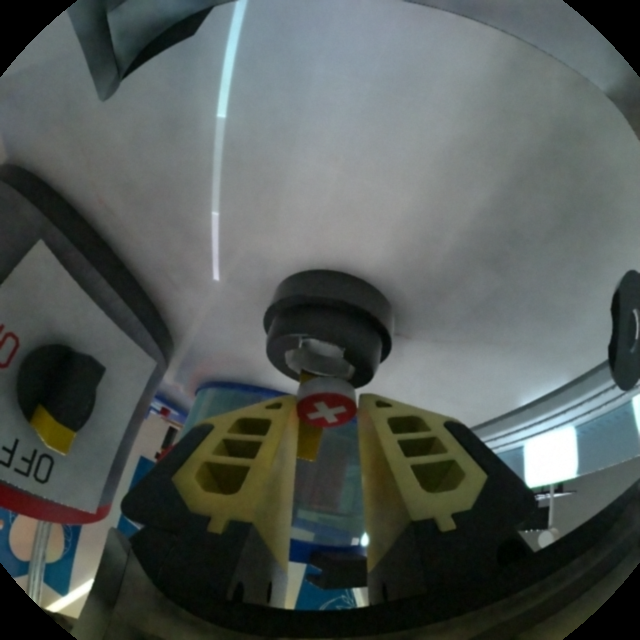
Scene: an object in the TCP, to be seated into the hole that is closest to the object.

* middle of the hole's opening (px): x=318, y=365
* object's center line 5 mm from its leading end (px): x=326, y=406
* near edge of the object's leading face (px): x=329, y=376
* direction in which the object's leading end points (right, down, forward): [0.00, -0.62, 0.78]
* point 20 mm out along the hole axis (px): x=305, y=416
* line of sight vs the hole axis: 63°
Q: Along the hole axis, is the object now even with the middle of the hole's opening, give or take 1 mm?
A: no
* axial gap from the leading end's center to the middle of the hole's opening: 8 mm
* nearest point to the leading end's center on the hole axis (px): x=313, y=384
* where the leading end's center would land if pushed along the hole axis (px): x=330, y=375
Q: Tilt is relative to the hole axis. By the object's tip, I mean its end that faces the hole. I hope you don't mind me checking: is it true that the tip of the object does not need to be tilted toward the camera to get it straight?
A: No
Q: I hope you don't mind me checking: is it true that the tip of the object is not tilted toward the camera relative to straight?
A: Yes
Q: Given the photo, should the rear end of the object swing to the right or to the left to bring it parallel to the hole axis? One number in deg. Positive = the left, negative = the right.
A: 11
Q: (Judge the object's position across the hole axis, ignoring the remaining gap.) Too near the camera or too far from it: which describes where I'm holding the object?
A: Too far from it.
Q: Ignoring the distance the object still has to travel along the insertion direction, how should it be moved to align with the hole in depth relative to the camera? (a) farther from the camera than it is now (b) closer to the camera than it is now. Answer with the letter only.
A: b
